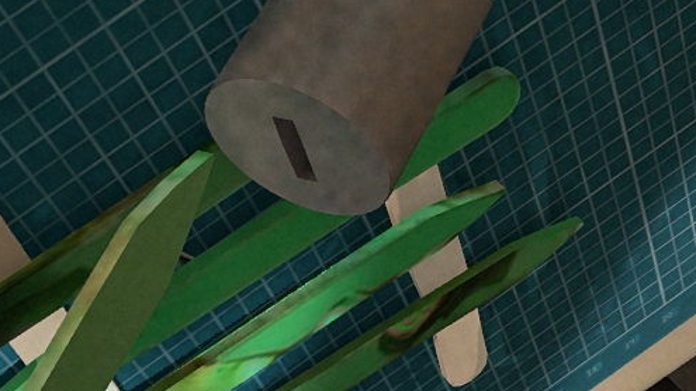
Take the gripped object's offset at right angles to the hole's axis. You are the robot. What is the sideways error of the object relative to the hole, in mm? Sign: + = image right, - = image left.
-8.3 mm

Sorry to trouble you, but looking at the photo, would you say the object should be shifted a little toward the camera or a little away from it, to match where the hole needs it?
away

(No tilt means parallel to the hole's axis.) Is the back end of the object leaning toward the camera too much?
Yes

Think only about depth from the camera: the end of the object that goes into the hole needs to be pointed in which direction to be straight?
Toward the camera
